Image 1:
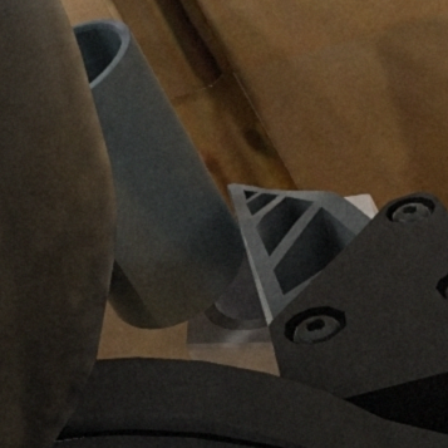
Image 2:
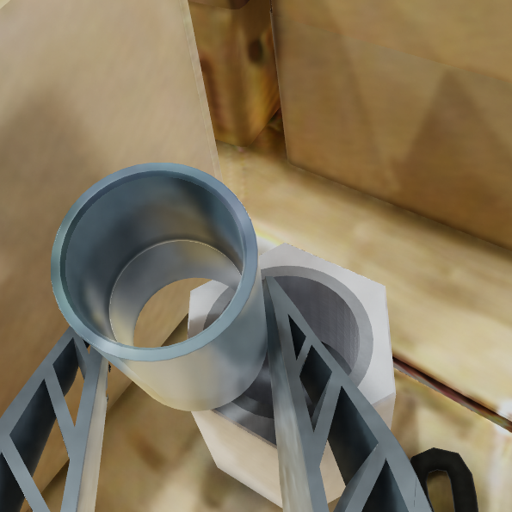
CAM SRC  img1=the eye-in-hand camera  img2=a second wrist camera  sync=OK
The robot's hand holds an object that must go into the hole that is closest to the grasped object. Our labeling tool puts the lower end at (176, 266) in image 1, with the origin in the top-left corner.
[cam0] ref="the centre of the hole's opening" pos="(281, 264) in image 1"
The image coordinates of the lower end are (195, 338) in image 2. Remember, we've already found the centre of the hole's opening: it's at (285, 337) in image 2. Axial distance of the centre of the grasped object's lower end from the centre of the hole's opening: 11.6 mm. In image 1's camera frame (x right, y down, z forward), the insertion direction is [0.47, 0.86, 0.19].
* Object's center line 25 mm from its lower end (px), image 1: (117, 171)
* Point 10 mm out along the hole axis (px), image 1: (258, 223)
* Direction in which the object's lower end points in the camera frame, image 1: [0.41, 0.81, 0.42]
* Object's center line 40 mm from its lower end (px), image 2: (161, 275)
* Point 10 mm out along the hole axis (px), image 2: (281, 314)
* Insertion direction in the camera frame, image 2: [0.20, 0.56, 0.80]
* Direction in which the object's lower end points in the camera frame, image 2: [0.15, 0.36, 0.92]
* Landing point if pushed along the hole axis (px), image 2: (204, 363)
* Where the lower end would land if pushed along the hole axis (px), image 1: (205, 315)
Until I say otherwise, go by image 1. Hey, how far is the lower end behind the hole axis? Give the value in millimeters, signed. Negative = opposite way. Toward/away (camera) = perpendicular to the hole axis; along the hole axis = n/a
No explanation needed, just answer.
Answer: -1.1
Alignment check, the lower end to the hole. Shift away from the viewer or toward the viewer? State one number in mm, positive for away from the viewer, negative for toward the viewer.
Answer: 1.1
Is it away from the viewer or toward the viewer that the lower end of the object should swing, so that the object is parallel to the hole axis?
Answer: Toward
